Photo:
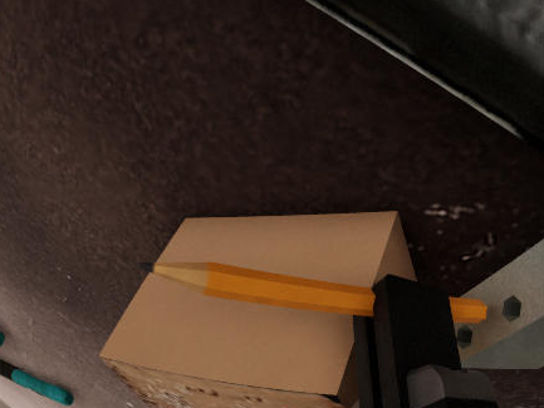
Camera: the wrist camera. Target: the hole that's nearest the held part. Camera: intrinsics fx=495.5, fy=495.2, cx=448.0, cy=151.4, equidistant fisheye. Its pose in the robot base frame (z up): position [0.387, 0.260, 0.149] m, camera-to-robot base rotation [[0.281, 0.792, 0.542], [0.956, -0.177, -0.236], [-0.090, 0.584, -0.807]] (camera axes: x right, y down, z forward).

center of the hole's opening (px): [511, 308]
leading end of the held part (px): [478, 311]
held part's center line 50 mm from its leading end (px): [346, 299]
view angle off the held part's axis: 43°
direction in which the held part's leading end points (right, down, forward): [0.73, 0.27, 0.63]
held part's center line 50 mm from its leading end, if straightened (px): [341, 289]
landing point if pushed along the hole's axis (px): [494, 313]
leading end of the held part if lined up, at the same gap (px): [496, 306]

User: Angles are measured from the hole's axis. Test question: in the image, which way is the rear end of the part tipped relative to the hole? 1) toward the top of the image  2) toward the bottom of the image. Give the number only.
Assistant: 2

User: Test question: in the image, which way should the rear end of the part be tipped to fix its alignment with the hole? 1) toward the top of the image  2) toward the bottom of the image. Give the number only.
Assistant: 1

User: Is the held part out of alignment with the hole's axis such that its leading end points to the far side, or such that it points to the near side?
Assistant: far side

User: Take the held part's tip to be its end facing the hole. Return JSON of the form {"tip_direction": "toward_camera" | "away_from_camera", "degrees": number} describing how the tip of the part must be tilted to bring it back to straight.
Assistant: {"tip_direction": "toward_camera", "degrees": 4}

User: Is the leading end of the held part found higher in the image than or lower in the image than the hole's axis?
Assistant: lower

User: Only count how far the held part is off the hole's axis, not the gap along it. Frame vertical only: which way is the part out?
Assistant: Toward the bottom

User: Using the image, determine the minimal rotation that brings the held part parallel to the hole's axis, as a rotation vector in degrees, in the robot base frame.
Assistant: [3, -3, 2]

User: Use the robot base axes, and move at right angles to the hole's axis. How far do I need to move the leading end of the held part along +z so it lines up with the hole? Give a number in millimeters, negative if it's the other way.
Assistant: 1.8

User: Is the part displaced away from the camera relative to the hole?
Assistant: Yes

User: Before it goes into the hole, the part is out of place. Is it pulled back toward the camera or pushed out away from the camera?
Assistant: Pushed out

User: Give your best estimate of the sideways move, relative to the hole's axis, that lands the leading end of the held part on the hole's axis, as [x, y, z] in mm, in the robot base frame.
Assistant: [-3.9, 6.7, 1.8]

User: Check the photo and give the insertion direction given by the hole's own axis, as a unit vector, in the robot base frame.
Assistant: [0.77, 0.54, -0.35]
